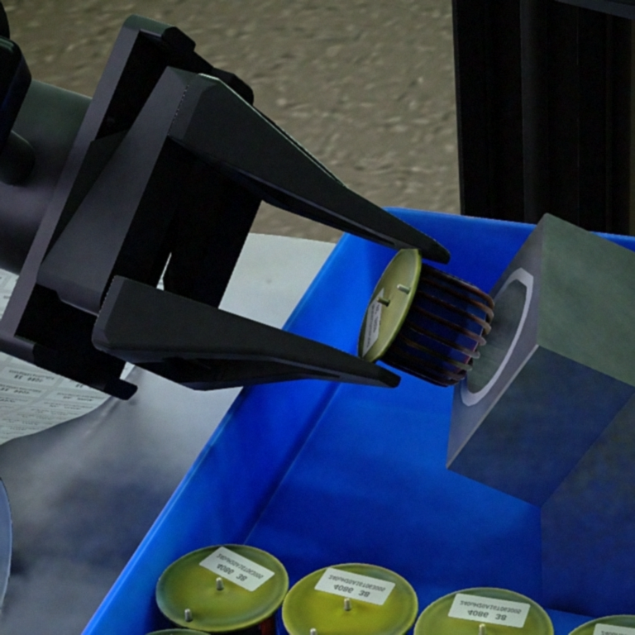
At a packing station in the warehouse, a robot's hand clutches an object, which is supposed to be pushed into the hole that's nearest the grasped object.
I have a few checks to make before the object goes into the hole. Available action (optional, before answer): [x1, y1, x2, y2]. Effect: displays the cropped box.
[330, 240, 540, 450]
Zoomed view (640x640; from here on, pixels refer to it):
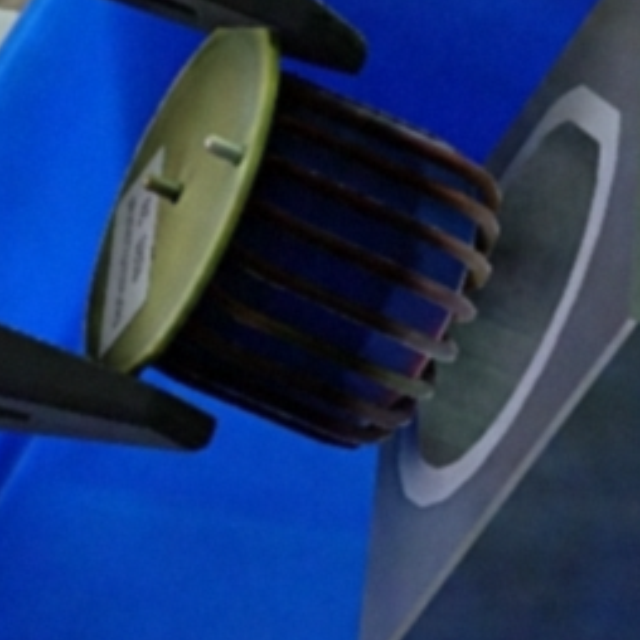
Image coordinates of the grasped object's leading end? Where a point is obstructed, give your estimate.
x=433, y=305
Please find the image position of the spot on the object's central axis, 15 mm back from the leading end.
x=287, y=243
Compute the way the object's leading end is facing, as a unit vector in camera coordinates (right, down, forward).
[0.89, 0.38, 0.25]
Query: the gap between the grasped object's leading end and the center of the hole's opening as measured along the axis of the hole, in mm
2
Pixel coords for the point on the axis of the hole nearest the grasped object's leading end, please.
x=485, y=279
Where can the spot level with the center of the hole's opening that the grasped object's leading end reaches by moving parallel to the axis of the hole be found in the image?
x=453, y=314
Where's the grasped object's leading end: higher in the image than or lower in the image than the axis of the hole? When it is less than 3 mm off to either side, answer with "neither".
lower
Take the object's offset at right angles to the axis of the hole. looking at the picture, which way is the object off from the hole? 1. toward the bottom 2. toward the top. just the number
1
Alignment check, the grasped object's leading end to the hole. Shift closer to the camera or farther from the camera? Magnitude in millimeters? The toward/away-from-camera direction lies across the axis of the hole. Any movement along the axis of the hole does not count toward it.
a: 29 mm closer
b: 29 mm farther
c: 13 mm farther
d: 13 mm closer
d
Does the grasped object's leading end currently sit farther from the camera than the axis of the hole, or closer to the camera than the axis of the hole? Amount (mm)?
13 mm farther
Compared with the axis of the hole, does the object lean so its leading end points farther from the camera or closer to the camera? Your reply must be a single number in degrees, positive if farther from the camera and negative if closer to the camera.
3.4
